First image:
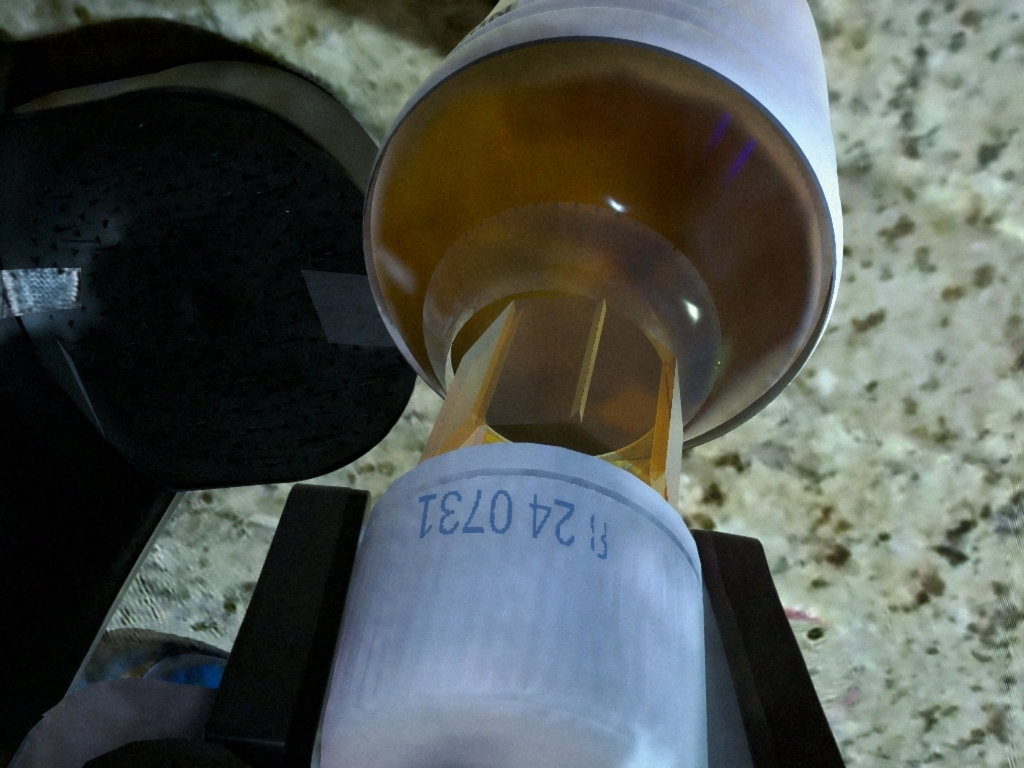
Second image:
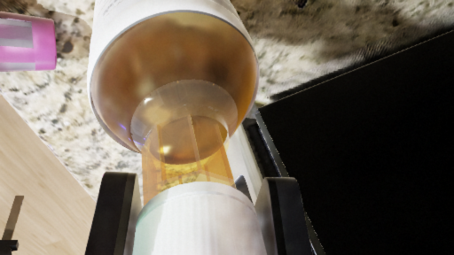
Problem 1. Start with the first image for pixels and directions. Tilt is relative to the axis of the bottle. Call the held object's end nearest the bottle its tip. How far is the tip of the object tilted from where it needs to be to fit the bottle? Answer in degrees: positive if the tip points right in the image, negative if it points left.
-5°
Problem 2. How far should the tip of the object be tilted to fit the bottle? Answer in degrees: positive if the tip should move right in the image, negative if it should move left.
+5°
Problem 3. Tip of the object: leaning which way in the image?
Left
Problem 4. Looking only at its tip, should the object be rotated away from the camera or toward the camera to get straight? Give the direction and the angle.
Away from the camera, 6°
